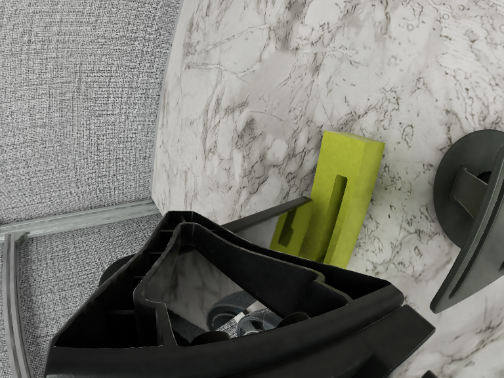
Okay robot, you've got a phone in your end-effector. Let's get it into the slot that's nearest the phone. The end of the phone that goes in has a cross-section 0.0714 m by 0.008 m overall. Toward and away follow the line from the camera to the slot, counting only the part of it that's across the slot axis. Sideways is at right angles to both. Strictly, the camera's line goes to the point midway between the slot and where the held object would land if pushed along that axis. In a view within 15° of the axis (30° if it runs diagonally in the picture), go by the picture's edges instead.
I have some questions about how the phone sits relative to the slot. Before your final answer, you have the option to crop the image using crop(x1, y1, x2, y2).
crop(130, 78, 430, 378)
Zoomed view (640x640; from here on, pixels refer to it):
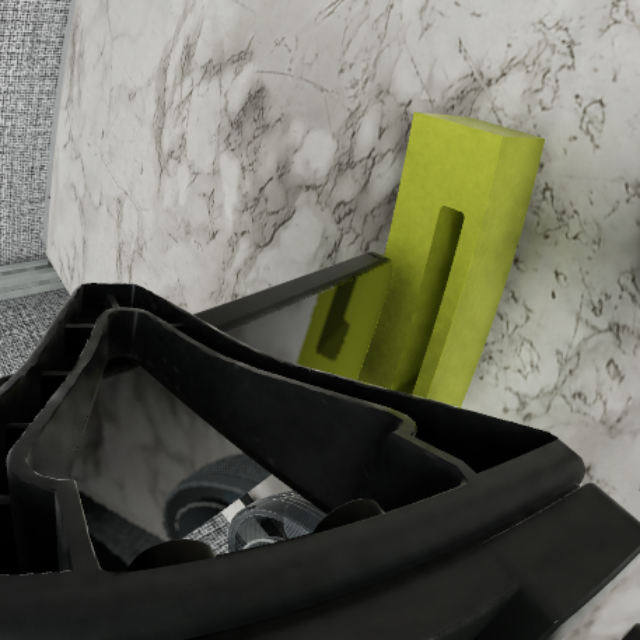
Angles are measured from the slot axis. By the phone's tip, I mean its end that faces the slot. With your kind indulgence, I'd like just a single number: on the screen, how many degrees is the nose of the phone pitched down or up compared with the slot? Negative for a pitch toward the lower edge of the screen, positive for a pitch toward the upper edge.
+5°
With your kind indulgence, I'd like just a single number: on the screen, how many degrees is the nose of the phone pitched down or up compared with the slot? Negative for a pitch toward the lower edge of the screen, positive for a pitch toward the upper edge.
+5°
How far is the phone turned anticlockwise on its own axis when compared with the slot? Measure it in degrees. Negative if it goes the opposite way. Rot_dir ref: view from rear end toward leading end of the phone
-3
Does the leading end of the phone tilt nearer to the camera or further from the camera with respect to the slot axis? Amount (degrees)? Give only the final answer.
Further, 10 deg
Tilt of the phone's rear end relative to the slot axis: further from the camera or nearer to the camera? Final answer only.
Nearer
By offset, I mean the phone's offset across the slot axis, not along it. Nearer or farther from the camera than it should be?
farther
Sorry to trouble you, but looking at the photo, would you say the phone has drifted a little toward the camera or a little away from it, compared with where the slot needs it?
away
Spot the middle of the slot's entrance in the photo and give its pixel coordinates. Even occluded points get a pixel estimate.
(425, 311)
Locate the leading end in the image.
(362, 338)
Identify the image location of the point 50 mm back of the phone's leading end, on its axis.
(281, 389)
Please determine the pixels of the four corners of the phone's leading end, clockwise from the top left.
(377, 261), (396, 270), (348, 407), (331, 397)
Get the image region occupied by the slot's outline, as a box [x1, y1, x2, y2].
[389, 204, 465, 404]
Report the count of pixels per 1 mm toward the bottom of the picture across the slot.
3.0
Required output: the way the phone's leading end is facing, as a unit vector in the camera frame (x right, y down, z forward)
[0.61, -0.14, 0.78]
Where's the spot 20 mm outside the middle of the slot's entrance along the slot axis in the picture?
(391, 328)
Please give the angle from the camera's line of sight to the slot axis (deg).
35 deg
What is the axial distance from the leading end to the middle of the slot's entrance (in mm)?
4.5 mm
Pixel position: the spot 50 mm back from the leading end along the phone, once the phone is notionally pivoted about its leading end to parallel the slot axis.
(258, 384)
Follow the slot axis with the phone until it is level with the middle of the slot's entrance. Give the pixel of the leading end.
(369, 335)
